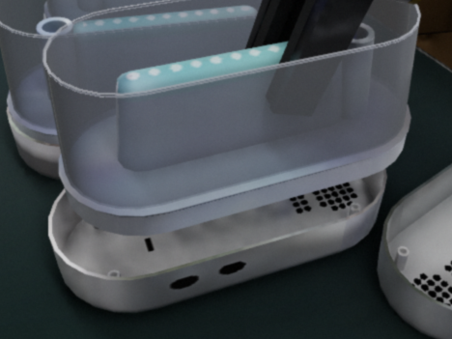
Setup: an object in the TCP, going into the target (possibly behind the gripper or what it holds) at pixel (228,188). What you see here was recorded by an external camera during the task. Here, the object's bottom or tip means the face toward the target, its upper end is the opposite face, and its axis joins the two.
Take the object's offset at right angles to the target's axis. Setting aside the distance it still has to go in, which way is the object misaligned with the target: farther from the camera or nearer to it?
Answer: Farther

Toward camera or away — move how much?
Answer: 3 mm toward the camera.

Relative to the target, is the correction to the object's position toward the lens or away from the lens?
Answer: Toward the lens

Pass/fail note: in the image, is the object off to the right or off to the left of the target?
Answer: Off to the right

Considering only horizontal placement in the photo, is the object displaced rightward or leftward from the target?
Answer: It's displaced rightward.
